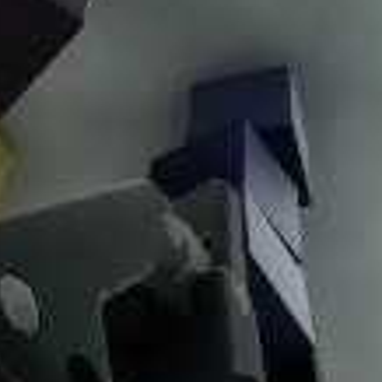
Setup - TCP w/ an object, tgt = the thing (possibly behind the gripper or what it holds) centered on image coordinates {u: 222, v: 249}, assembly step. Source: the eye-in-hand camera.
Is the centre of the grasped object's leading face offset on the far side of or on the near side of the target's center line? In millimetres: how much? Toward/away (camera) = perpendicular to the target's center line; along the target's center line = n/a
5 mm to the near side

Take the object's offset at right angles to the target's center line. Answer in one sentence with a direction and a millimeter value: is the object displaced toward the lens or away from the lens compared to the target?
It is displaced 5 mm toward the lens.

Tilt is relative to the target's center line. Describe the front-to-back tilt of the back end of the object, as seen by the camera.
Leaning toward the camera

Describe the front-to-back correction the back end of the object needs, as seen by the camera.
Leaning away from the camera

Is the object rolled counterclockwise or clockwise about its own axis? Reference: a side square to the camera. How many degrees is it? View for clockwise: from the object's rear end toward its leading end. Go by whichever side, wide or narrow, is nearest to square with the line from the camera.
29 degrees counterclockwise
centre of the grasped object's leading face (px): [219, 257]
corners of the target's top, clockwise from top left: [138, 233], [243, 185], [304, 265], [203, 307]
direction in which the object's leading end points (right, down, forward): [0.00, -0.44, 0.90]
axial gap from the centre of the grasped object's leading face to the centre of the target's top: 7 mm
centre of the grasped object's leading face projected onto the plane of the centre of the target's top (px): [220, 233]
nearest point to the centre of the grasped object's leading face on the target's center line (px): [221, 273]
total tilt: 11 degrees
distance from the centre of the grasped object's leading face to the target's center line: 5 mm
